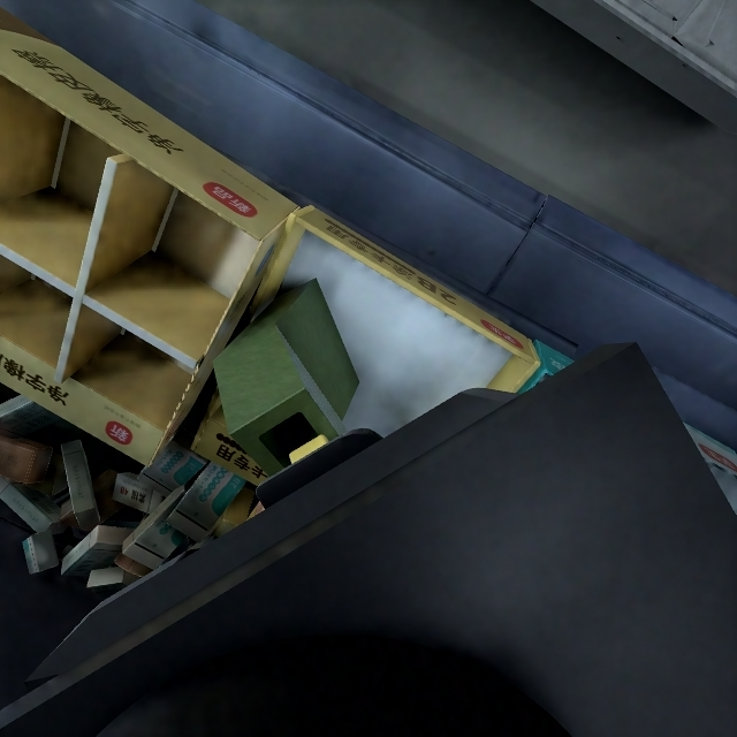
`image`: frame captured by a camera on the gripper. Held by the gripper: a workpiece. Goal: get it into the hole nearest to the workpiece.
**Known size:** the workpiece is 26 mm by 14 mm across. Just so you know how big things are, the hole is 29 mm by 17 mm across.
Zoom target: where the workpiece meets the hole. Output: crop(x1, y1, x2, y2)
crop(200, 350, 370, 520)
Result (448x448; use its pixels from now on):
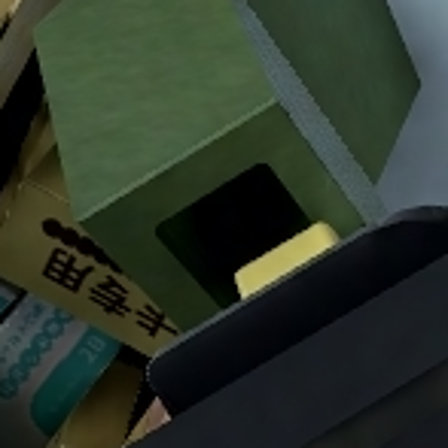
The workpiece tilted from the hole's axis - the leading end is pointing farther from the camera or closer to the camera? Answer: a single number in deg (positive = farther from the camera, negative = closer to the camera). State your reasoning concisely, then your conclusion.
If it were straight, the workpiece would be seen about 45° from end-on
It's seen about 50° from end-on
Its rear end leans 50 - 45 = 5° farther from the camera, so its leading end points closer to the camera
So: -5
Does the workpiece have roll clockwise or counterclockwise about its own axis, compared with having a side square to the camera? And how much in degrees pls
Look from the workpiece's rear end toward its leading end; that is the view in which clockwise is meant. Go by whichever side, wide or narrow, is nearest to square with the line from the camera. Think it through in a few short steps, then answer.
Across its leading end, its midline runs from (274, 320) to (363, 267)
Square to the camera, that would run from (270, 314) to (366, 272)
So it's rolled about 11° counterclockwise
So: Counterclockwise, 11°
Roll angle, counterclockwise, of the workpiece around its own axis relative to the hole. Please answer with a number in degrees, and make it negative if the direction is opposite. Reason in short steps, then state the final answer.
Across its leading end, its midline runs from (274, 320) to (363, 267)
Matched to the hole, that would run from (274, 320) to (363, 267)
So it's rolled about 0°
So: 0
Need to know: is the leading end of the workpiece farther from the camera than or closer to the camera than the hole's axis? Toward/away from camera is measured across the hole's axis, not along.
Farther
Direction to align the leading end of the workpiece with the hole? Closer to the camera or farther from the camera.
Closer
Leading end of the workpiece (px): (318, 293)
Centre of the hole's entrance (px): (260, 259)
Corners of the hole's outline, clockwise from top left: (150, 229), (264, 159), (360, 286), (257, 350)
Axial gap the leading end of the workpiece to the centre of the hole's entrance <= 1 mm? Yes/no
No
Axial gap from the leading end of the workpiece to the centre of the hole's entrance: 4.4 mm
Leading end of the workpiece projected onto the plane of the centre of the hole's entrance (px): (309, 272)
